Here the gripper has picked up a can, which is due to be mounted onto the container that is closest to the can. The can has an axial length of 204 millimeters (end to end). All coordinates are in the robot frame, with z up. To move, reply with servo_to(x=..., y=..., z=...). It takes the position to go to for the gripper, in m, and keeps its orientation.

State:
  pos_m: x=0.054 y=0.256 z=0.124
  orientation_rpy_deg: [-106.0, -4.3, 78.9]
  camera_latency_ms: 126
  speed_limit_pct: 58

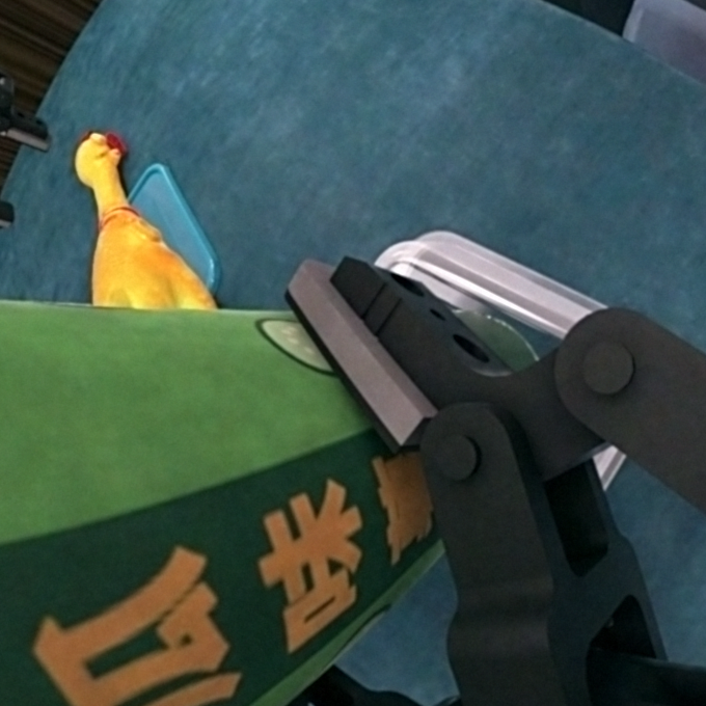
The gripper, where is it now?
x=0.054 y=0.256 z=0.124

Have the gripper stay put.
servo_to(x=0.054, y=0.256, z=0.124)
